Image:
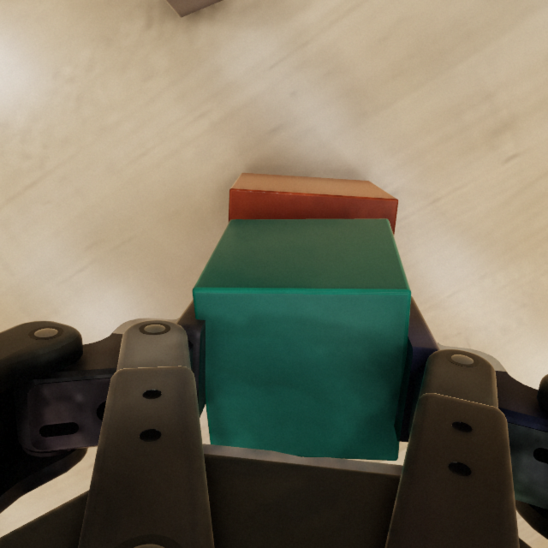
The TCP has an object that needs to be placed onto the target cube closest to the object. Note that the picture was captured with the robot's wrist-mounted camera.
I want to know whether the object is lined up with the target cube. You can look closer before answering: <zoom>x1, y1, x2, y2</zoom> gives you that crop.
<zoom>180, 150, 490, 460</zoom>
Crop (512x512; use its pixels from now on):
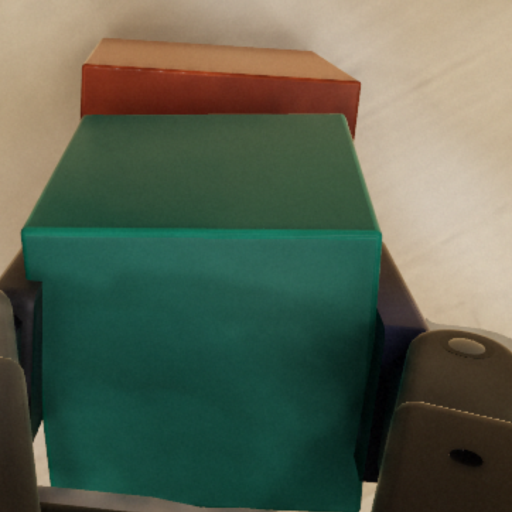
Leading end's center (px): (213, 231)

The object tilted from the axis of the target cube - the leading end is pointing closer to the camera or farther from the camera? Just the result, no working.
Closer
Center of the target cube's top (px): (211, 208)
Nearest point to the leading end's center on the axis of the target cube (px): (212, 216)

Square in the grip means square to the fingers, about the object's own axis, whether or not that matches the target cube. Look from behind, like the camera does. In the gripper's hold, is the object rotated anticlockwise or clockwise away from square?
It's rotated anticlockwise by 5.5 degrees.

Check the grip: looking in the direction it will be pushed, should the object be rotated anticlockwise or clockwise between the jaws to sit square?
It should be rotated clockwise between the jaws.

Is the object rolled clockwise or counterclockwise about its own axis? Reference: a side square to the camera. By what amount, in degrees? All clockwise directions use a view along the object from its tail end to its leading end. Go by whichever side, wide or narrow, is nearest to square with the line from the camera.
Counterclockwise, 4.1°
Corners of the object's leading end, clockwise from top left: (82, 113), (345, 111), (333, 338), (99, 334)
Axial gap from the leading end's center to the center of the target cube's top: 5.1 mm

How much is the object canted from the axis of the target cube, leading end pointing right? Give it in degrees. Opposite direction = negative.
6.6

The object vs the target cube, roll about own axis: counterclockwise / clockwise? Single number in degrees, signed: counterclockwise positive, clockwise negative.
5.4

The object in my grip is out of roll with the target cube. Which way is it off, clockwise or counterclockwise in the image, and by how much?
Counterclockwise, by 5.4°.
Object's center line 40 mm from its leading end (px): (204, 361)
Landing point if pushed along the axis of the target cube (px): (211, 222)
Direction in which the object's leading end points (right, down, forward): [0.09, -0.42, 0.90]
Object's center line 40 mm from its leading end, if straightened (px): (231, 323)
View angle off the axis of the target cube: 16.9°

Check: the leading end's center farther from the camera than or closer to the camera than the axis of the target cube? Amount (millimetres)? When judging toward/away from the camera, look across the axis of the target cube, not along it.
Farther, 2.7 mm

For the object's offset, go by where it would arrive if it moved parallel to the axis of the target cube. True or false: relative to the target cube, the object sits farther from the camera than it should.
True
